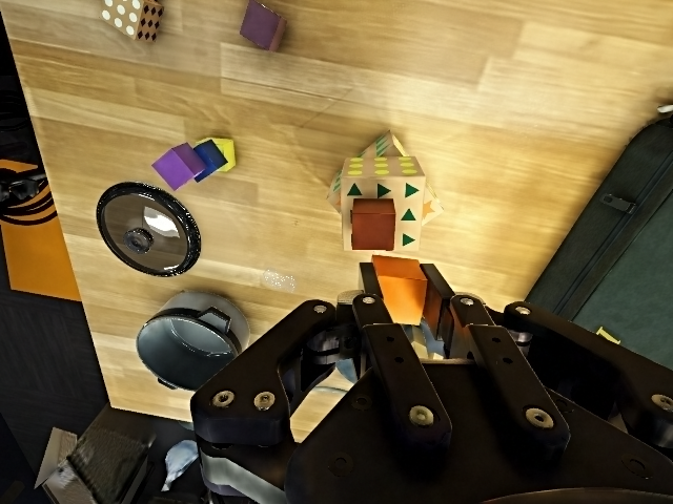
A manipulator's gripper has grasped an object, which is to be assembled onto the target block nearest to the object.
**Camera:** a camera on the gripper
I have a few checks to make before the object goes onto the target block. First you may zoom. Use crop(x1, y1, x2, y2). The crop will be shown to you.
crop(300, 180, 440, 320)
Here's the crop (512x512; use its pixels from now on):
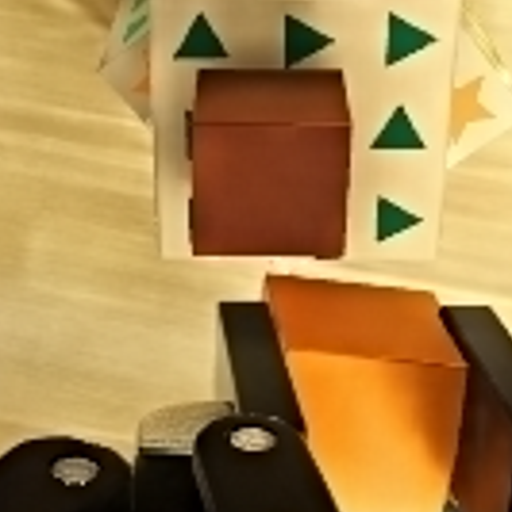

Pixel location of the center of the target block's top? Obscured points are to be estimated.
[269, 192]

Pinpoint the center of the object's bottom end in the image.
[333, 357]

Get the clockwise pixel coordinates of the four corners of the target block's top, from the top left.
[189, 122], [353, 123], [345, 260], [191, 257]

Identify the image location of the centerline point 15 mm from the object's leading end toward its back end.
[351, 404]

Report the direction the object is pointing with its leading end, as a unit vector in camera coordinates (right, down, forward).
[-0.01, -0.38, 0.93]

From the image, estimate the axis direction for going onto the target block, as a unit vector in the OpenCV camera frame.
[0.09, -0.49, 0.87]

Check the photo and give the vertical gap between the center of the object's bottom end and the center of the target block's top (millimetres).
24.9 mm

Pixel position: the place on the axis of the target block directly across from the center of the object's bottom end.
[270, 266]

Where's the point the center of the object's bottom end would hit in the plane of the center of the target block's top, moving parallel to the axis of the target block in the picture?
[325, 275]

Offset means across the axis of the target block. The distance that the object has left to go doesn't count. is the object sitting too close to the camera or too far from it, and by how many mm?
too far from the camera, 16.3 mm

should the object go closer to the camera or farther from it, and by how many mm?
closer to the camera, 16.3 mm

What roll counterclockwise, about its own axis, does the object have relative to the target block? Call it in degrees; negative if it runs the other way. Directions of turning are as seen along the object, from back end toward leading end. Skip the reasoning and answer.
-9

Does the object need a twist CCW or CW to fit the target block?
It needs a 9° twist CCW.

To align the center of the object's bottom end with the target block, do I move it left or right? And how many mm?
Left, 8.4 mm

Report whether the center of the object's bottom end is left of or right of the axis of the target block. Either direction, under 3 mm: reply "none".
Right

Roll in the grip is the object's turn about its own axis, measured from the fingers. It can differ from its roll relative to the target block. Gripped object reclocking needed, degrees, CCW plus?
+6°

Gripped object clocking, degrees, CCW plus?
-6°

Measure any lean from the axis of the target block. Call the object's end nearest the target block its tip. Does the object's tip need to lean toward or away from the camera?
It needs to lean toward the camera.

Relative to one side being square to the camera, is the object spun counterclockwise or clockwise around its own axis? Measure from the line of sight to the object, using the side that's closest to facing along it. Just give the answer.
Clockwise

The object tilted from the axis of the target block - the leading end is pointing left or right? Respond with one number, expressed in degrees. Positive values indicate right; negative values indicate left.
-6

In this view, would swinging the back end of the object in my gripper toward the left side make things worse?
No
